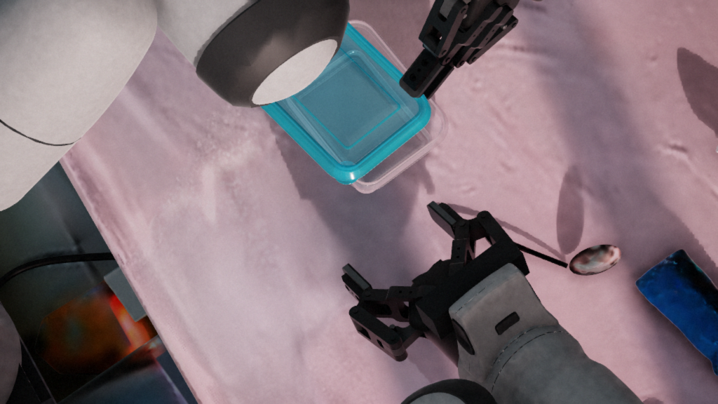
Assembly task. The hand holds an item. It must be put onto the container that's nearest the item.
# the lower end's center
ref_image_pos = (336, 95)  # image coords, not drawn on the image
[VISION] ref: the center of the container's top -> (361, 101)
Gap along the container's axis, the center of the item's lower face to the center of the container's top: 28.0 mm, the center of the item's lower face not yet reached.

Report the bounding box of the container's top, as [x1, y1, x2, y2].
[268, 11, 455, 193]
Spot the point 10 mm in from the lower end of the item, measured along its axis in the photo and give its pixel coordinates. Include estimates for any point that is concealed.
(336, 89)
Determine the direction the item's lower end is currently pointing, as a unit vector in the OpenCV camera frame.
[-0.01, 0.45, 0.89]
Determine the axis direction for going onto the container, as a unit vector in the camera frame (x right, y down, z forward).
[-0.03, 0.29, 0.96]
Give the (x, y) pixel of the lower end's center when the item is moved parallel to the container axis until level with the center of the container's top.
(335, 106)
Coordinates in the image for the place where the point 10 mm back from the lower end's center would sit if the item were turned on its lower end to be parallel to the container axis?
(336, 91)
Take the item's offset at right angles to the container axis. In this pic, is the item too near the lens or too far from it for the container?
Too near
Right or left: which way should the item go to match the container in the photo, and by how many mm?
Right, 22.1 mm
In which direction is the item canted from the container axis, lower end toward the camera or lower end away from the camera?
toward
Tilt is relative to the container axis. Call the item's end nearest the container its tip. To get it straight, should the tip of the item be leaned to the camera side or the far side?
Lean it 9.4° to the far side.
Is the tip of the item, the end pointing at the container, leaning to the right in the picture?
Yes
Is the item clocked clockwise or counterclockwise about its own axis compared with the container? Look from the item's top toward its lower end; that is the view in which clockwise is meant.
counterclockwise
